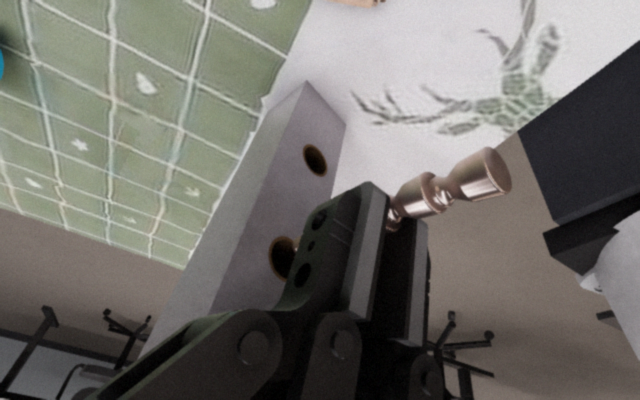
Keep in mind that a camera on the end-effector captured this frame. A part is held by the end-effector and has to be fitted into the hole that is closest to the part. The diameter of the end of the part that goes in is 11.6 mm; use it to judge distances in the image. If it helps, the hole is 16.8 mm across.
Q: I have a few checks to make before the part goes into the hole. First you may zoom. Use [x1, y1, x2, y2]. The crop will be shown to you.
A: [230, 230, 330, 330]
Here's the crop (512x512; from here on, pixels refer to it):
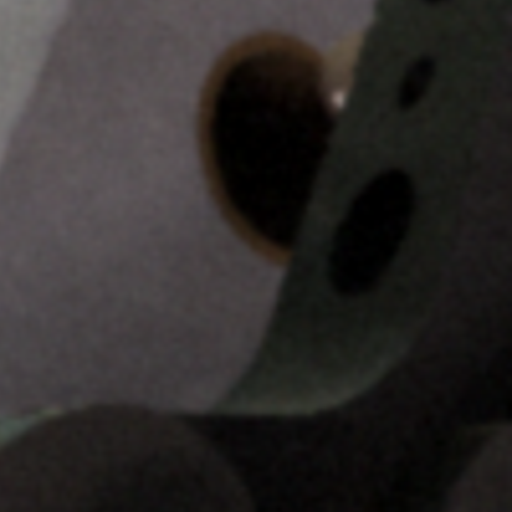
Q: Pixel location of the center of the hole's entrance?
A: [291, 148]
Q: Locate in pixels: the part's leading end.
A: [359, 87]
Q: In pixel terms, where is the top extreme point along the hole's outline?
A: [256, 51]
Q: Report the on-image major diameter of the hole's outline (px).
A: 208 px
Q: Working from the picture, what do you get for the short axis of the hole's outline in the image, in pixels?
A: 146 px
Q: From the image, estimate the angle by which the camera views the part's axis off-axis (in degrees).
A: 36°
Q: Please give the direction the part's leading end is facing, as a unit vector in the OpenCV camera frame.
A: [-0.60, 0.33, 0.73]
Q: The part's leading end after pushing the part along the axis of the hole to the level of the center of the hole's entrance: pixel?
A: [278, 119]
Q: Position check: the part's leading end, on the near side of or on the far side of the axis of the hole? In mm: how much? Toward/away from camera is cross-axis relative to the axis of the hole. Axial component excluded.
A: 0 mm
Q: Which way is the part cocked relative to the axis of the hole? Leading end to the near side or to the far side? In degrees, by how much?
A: far side, 12°
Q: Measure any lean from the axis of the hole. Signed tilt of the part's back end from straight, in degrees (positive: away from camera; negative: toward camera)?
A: -12°
